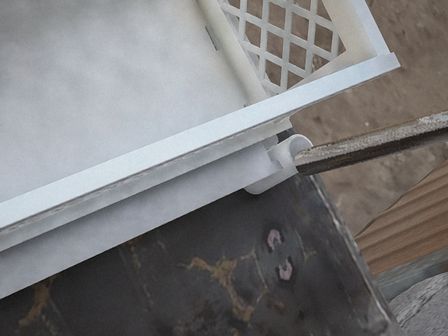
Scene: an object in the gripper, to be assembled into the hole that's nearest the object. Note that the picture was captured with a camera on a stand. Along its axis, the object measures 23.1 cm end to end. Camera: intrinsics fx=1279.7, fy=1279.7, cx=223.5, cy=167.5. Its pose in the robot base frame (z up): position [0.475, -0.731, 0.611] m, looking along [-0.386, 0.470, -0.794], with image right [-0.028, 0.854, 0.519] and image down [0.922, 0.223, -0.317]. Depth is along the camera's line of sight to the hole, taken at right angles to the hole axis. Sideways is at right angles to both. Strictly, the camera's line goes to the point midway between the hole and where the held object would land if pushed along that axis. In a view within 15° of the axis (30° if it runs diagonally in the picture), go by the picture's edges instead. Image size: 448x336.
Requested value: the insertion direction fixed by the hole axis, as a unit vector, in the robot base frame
[0.00, 0.00, -1.00]

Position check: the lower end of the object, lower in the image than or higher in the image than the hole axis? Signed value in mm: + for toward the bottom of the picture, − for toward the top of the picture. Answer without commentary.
7.4

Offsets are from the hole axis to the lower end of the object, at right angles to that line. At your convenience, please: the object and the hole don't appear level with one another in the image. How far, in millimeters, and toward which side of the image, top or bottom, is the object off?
Toward the bottom, 7.4 mm

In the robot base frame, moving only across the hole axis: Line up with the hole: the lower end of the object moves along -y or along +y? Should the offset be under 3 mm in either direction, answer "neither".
neither

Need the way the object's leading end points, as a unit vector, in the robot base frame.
[-0.19, 0.02, -0.98]

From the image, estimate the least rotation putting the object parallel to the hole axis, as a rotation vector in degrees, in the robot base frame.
[-1, -11, 0]

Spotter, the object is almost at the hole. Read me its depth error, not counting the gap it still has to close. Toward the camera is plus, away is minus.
+4.5 mm

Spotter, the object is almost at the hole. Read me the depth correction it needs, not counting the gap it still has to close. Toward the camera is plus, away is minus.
-4.5 mm

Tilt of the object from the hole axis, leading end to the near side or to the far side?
far side

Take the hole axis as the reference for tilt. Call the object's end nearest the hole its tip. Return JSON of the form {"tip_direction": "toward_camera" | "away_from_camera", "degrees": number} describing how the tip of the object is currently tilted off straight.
{"tip_direction": "away_from_camera", "degrees": 8}

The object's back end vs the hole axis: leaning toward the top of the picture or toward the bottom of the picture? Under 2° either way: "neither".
down

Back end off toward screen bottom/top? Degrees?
Toward screen bottom, 8°

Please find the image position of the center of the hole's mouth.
[301, 150]

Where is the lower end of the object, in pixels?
[306, 162]

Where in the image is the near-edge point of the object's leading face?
[295, 168]

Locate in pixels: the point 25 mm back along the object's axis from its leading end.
[330, 156]

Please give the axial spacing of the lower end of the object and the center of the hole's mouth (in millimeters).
3.4

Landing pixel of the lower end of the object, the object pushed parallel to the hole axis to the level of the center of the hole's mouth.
[302, 164]

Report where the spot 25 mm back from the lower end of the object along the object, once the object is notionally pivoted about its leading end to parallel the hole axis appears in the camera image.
[331, 148]

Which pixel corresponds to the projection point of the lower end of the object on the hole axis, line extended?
[304, 148]
